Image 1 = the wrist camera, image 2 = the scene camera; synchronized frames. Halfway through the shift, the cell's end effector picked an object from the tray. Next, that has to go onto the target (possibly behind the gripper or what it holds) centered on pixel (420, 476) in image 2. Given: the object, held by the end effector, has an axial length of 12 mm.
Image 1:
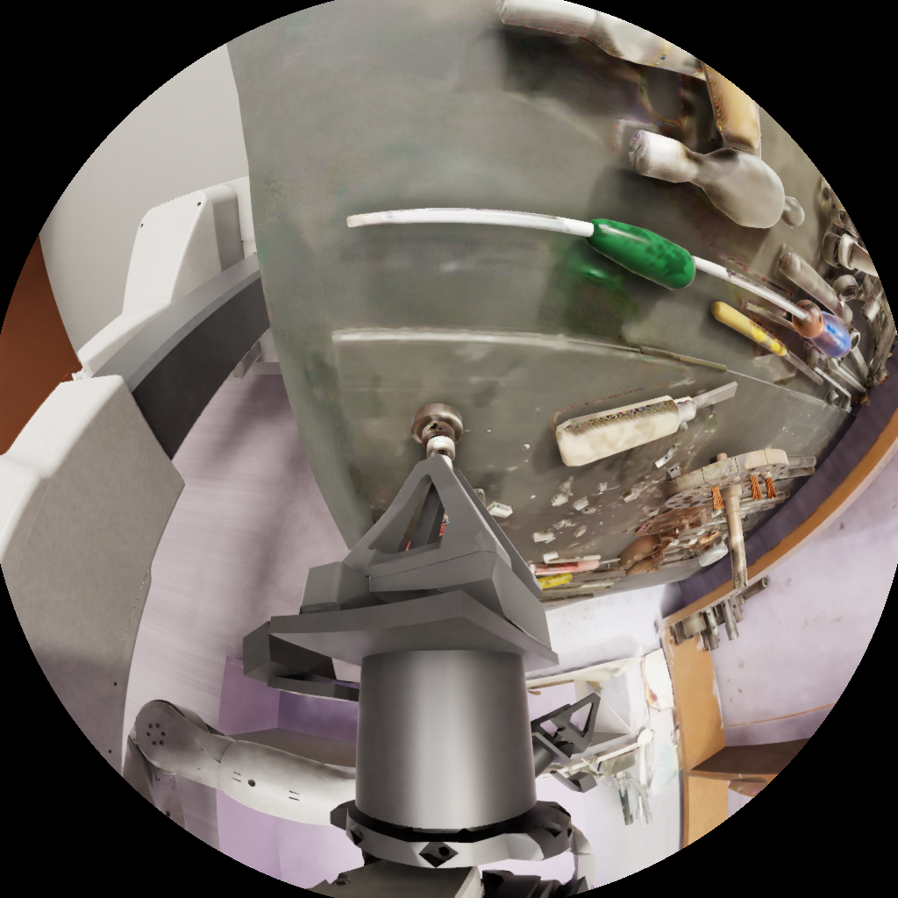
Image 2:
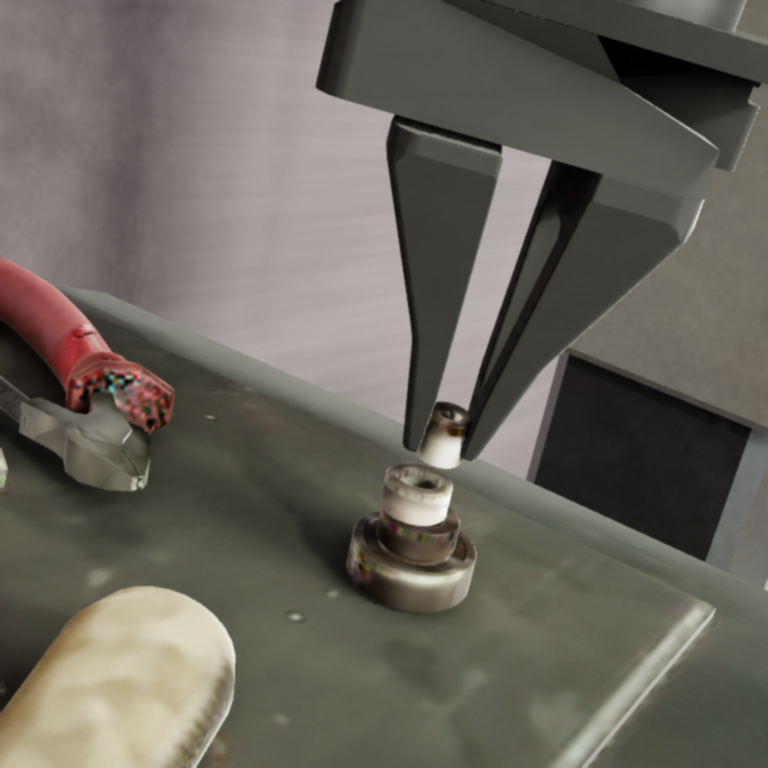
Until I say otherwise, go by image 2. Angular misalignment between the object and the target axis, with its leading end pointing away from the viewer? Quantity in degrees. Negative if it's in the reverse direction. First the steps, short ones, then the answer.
If it were straight, the object would be seen about 66° from end-on
It's seen about 60° from end-on
Its rear end leans 66 - 60 = 6° toward the viewer, so its leading end points away from the viewer
Answer: 6
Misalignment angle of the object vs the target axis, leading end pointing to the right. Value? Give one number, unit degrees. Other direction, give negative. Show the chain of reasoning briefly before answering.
Leading end at [436, 456]
10 mm back along its center line: [449, 420]
If it were straight, that would be at [445, 417]
The difference has a component of 3.8 px to the right
At about 4.46 px/mm, that's 3.8 / 4.46 = 0.9 mm
Its rear end leans asin(0.9 / 10) = 5° that way, so its leading end points to the left
Answer: -5
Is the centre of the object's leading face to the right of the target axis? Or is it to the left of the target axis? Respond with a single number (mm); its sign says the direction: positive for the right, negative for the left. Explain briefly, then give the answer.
Leading end at [436, 456], target at [420, 476]
Gap along the axis ≈ 6.4 mm
Pushed straight on, it lands at [430, 481]
Its miss has a component of 11.4 px to the right
Scale that way ≈ 4.33 px/mm
Offset = 11.4 / 4.33 = 2.6 mm
Answer: 2.6
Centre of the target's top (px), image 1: [440, 456]
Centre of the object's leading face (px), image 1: [440, 461]
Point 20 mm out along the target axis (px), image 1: [441, 485]
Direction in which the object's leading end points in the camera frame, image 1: [-0.08, -0.64, 0.76]
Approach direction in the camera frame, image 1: [-0.03, -0.73, 0.68]
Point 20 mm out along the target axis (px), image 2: [438, 398]
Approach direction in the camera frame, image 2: [-0.19, 0.91, 0.36]
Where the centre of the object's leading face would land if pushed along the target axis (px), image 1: [440, 453]
